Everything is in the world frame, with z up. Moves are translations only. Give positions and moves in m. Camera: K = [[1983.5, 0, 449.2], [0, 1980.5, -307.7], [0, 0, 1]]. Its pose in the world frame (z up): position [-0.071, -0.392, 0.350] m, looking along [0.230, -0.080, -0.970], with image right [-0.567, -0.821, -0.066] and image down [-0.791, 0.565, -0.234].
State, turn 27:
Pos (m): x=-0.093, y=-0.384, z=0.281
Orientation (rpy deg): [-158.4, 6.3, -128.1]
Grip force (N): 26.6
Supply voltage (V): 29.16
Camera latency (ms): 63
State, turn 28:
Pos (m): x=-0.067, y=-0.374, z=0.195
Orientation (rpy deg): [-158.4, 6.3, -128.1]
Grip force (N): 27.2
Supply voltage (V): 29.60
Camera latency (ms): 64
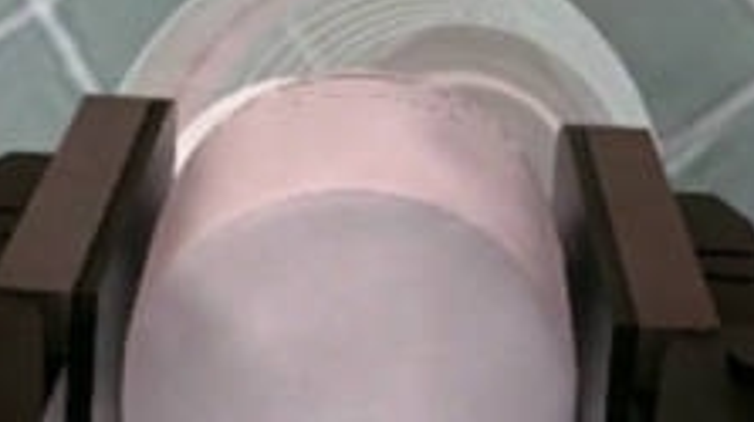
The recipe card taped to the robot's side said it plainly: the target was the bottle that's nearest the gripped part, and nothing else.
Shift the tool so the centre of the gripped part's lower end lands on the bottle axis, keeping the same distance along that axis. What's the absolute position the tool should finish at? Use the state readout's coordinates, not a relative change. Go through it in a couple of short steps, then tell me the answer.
Now at x=-0.067, y=-0.374, z=0.195
Move by x=0.004, y=0.004, z=0.000
x: -0.067 + 0.004 = -0.063
y: -0.374 + 0.004 = -0.370
z: 0.195 + 0.000 = 0.195
So: x=-0.063, y=-0.370, z=0.195
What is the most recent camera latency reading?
64 ms
